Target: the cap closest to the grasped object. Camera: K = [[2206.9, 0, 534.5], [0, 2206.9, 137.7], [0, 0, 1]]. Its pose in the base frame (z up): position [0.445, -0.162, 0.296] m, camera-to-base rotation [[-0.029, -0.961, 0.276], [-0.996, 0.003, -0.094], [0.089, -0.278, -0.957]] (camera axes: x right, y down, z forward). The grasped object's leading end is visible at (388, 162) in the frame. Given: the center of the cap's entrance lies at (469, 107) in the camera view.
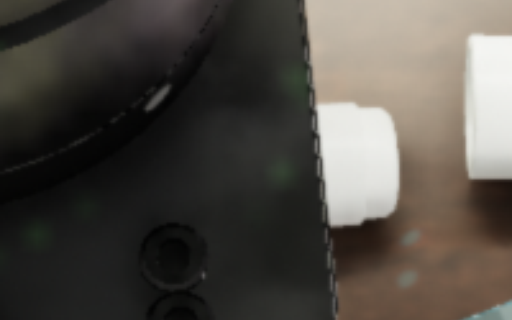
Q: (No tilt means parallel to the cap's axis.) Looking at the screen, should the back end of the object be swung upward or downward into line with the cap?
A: upward
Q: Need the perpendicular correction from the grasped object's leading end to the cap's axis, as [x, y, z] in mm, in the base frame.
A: [6.7, 0.0, 3.2]
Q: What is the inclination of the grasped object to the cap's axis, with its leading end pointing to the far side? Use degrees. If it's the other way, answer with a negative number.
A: 10
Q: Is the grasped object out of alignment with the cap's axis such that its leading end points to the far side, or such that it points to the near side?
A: Far side
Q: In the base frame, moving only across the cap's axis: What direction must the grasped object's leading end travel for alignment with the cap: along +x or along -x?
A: +x
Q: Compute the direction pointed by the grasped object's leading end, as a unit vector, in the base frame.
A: [0.09, -0.99, -0.14]
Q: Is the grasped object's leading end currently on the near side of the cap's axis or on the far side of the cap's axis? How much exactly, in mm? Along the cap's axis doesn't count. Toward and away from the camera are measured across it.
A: Unclear from this view: probably between 2.0 mm to the near side and 22.0 mm to the far side. A closer look or another angle would help.
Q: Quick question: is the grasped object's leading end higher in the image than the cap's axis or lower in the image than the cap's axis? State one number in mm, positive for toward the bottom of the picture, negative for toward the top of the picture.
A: 7.4
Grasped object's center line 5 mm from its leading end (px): (352, 164)
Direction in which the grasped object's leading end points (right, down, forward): [0.97, -0.05, 0.25]
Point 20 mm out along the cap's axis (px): (320, 107)
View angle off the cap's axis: 87°
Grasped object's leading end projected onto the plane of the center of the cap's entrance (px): (468, 161)
